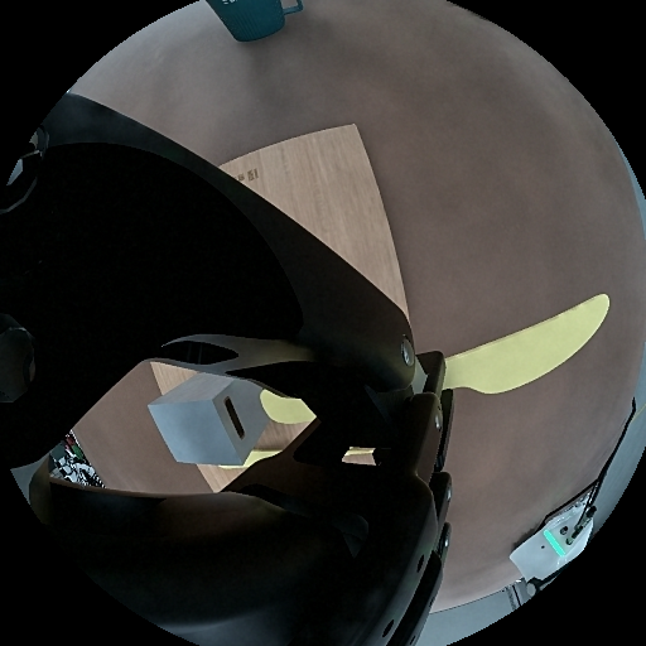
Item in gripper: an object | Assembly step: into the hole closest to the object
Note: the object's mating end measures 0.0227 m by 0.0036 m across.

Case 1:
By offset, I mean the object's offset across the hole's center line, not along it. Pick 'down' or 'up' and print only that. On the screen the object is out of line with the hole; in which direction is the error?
up
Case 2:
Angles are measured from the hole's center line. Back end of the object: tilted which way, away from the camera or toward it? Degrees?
Toward the camera, 16°
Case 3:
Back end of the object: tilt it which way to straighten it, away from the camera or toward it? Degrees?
Away from the camera, 16°
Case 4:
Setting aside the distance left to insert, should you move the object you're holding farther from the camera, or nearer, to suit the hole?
Farther
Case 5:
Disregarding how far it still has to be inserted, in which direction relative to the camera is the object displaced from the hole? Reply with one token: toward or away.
toward
